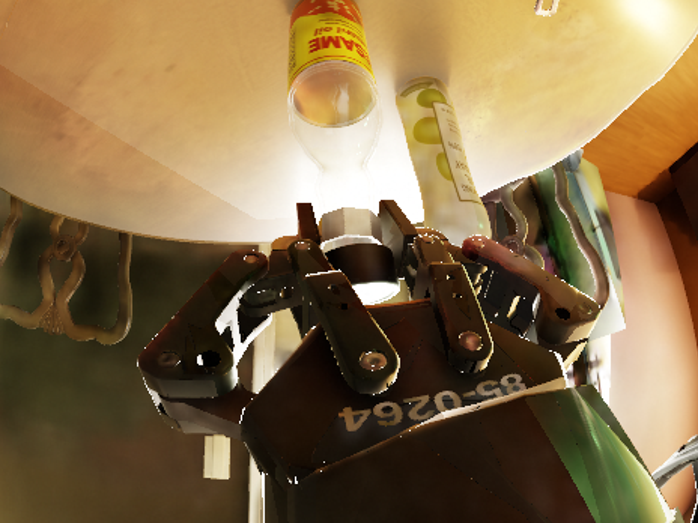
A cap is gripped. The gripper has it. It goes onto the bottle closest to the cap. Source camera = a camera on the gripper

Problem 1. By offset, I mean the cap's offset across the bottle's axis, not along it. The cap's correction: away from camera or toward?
Away from the camera.
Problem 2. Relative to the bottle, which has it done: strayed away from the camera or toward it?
toward
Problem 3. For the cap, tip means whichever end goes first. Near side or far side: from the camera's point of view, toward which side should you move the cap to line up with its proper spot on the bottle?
Far side
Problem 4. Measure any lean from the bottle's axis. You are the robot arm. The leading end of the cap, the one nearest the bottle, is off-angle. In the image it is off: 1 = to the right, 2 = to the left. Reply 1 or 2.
2
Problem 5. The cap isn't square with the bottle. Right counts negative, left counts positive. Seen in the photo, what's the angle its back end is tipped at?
-5°
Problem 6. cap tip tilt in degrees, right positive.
-5
